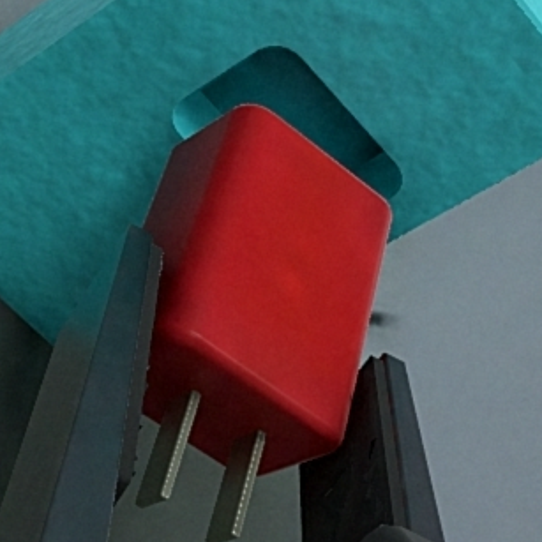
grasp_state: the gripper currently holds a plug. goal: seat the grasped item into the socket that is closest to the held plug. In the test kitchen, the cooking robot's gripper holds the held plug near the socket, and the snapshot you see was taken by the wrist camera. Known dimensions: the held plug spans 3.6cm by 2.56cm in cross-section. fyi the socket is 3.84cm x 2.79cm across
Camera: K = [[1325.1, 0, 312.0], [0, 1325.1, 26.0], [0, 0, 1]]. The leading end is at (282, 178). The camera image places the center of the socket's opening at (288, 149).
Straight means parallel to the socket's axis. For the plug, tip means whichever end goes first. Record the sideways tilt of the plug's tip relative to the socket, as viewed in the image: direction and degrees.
Right, 5°

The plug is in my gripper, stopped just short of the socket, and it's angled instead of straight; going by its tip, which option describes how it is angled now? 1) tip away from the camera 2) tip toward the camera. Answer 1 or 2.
2

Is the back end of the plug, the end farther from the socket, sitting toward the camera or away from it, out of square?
Away from it

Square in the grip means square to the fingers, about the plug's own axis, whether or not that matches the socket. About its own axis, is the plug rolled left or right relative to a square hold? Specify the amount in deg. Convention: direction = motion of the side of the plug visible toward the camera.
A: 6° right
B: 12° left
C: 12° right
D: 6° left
C

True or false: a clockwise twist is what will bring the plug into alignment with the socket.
True

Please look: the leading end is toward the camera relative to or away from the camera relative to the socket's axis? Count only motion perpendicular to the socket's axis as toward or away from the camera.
Away

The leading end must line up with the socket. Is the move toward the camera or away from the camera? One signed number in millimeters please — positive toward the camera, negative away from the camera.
2

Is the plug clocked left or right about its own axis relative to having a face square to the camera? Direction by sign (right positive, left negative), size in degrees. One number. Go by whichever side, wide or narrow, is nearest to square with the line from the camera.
31

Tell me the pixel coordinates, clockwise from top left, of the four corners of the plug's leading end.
(163, 148), (253, 91), (404, 209), (309, 256)

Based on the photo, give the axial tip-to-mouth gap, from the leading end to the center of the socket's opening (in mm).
6 mm

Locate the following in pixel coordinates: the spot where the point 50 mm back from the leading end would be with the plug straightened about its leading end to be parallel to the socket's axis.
(246, 387)

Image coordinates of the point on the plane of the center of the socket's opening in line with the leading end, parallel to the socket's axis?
(286, 157)

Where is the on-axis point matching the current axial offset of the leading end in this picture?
(284, 170)
